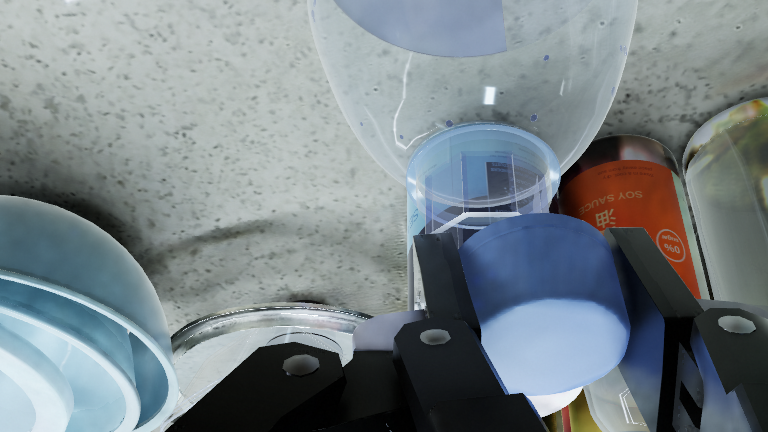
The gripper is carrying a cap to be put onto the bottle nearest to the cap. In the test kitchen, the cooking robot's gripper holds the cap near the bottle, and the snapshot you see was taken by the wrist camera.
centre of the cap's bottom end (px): [530, 269]
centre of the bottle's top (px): [487, 250]
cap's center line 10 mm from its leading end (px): [538, 311]
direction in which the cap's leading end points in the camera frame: [-0.03, -0.71, 0.70]
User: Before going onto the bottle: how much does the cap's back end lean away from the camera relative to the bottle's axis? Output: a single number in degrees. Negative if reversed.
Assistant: -5
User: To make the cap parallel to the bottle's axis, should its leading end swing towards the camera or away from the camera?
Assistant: towards
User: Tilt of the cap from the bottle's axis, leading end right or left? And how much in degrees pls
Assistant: 4° left
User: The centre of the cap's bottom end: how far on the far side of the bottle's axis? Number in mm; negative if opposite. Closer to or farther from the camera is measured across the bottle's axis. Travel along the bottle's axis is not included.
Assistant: 2
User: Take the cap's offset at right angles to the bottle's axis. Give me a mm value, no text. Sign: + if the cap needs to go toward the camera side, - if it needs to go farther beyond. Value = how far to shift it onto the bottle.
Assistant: 2
